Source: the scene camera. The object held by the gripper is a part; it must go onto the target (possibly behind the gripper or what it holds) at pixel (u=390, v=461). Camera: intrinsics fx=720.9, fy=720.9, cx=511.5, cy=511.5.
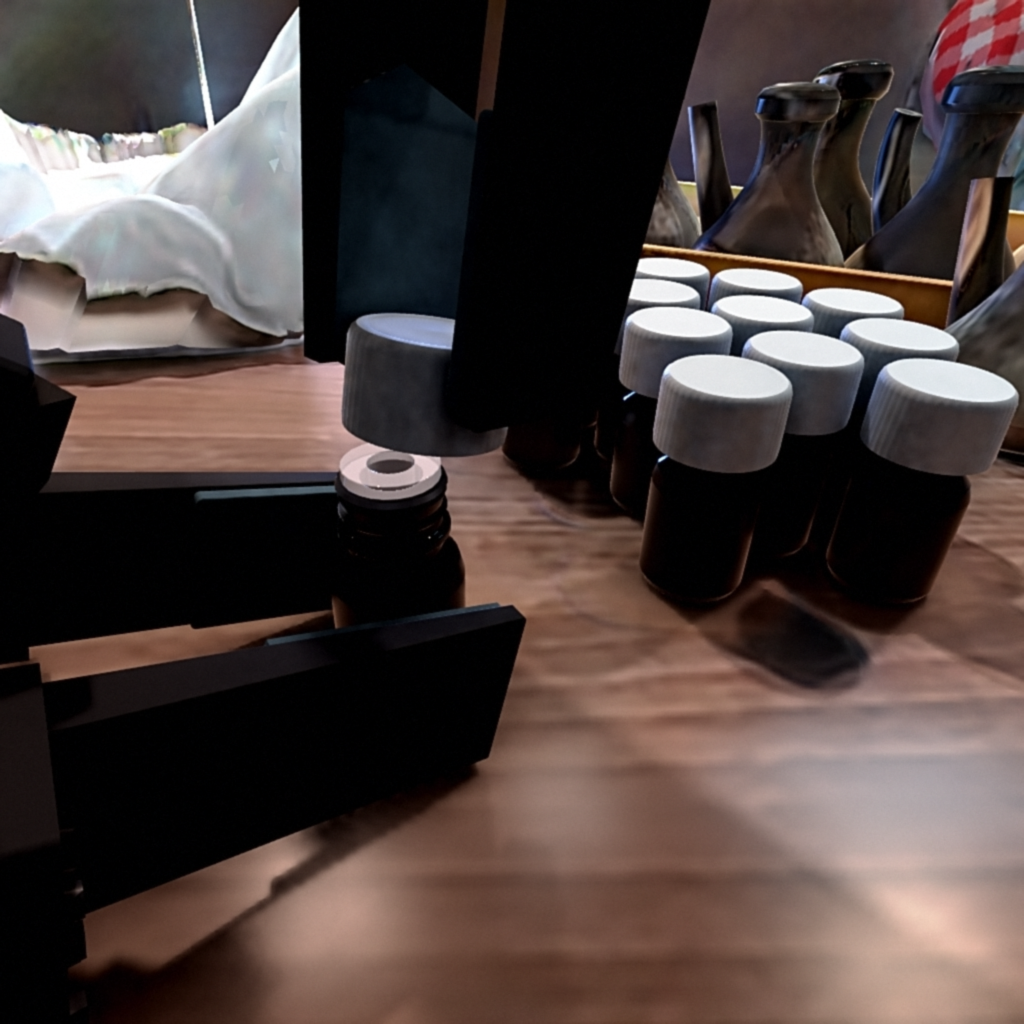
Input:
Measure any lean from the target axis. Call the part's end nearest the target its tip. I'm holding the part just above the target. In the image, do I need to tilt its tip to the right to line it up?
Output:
Yes

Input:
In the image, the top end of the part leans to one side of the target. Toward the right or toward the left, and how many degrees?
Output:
Toward the right, 8°

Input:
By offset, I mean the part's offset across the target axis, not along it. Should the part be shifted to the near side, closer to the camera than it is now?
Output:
Yes

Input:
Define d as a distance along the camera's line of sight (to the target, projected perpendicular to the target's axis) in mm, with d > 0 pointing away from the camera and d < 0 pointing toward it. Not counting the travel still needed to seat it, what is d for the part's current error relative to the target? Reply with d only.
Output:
1.1

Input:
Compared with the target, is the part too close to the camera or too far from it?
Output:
Too far

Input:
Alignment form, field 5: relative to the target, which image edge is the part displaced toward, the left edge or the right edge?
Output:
Right edge

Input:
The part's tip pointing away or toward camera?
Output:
toward

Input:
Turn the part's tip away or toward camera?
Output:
away

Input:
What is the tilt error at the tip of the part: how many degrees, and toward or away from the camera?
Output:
7° toward the camera
